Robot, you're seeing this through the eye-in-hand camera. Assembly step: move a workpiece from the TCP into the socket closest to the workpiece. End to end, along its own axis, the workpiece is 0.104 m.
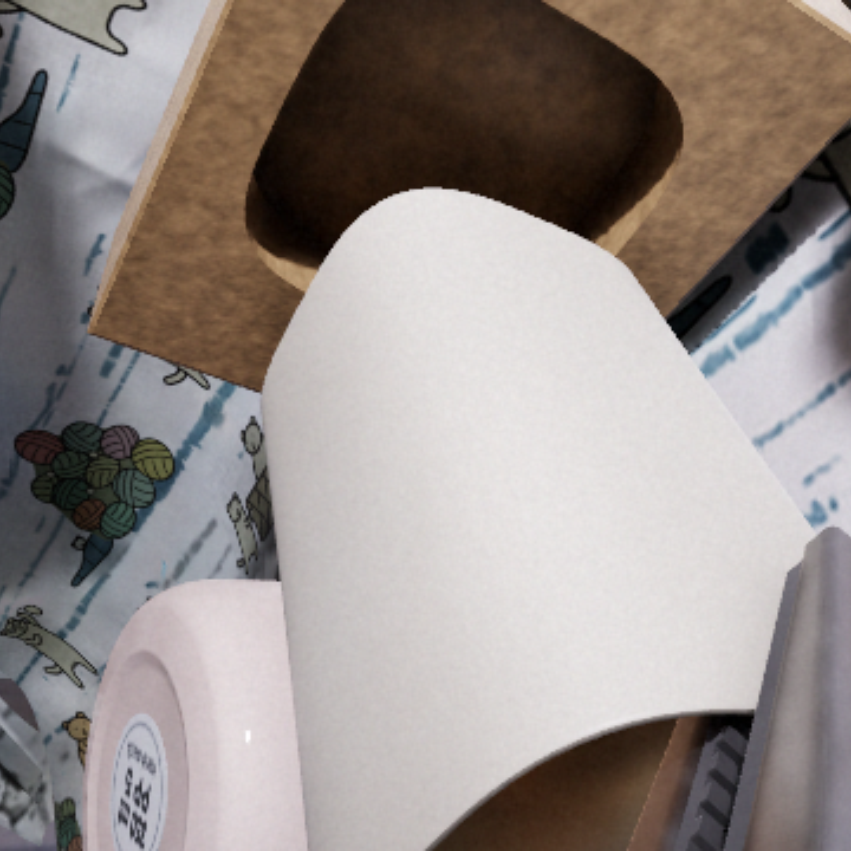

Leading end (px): [448, 352]
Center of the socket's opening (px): [460, 187]
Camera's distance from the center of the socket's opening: 17.8 cm
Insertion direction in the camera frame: [-0.06, -0.71, 0.70]
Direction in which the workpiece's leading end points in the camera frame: [-0.21, -0.66, 0.72]
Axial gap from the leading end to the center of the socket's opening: 8 mm
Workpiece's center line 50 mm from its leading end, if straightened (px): [473, 558]
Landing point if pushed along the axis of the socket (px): [445, 326]
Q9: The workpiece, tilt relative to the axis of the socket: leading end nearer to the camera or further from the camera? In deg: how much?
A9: Further, 2°
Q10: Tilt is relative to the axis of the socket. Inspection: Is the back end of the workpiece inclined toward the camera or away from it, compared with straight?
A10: The back end is inclined 2° toward the camera.
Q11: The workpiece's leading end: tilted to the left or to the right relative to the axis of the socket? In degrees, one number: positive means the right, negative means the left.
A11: -9
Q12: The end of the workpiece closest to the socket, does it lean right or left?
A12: It leans left.
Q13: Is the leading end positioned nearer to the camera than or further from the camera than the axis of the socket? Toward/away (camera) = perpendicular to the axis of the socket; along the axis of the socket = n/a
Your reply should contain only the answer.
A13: Further
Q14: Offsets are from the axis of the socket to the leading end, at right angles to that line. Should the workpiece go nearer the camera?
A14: Yes
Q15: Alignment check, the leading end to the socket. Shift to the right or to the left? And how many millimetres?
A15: Right, 6 mm
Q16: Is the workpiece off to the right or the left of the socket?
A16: It's off to the left.
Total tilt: 9°
